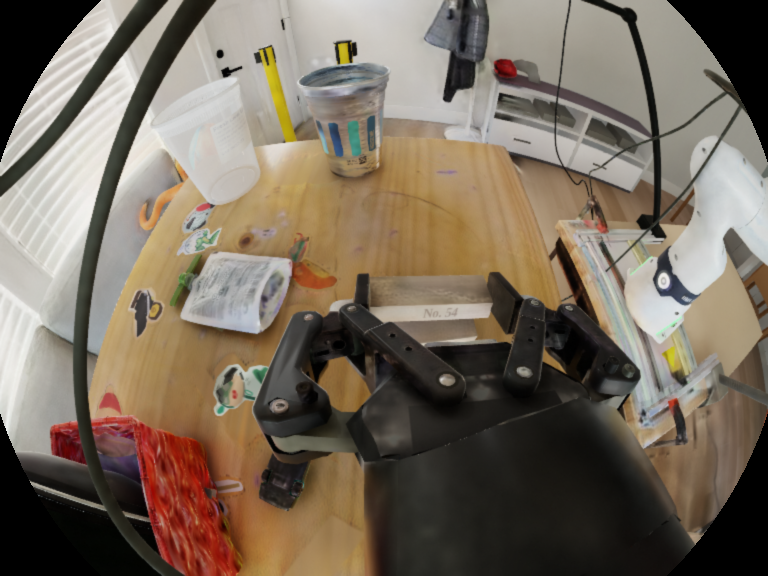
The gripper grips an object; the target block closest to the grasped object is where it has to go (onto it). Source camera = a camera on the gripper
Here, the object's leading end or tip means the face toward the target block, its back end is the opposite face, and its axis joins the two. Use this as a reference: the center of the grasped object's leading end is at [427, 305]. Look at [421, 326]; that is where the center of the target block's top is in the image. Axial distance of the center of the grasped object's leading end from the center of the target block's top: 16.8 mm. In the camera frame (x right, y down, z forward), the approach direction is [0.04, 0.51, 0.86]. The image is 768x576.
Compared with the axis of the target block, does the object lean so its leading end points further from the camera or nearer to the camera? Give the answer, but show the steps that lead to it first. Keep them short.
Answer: If it were straight, the object would be seen about 28° from end-on
It's seen about 42° from end-on
Its back end leans 42 - 28 = 14° further from the camera, so its leading end points nearer to the camera
=> nearer

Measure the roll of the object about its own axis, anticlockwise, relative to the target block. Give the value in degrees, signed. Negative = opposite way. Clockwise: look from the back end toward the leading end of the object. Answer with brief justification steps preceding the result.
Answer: Across its leading end, its midline runs from [367, 307] to [483, 303]
Matched to the target block, that would run from [367, 309] to [482, 301]
So it's rolled about 3° clockwise
=> -3

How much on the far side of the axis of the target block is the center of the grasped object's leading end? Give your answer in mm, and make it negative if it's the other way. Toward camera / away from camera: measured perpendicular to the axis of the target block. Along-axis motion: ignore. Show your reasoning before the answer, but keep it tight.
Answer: Leading end at [427, 305], target block at [421, 326]
Gap along the axis ≈ 16.8 mm
Pushed straight on, it lands at [425, 316]
Its miss has a component of 10.6 px further from the camera
Scale that way ≈ 1.34 px/mm
Offset = 10.6 / 1.34 = 7.9 mm
=> 7.9

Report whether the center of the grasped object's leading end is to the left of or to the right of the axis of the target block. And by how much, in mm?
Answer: 1.1 mm right
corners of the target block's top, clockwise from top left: [363, 315], [470, 303], [478, 336], [366, 350]
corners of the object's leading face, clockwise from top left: [367, 292], [478, 290], [488, 318], [367, 322]
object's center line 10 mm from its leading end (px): [429, 294]
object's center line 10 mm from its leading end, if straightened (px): [429, 297]
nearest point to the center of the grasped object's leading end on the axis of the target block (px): [423, 316]
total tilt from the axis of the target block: 15°
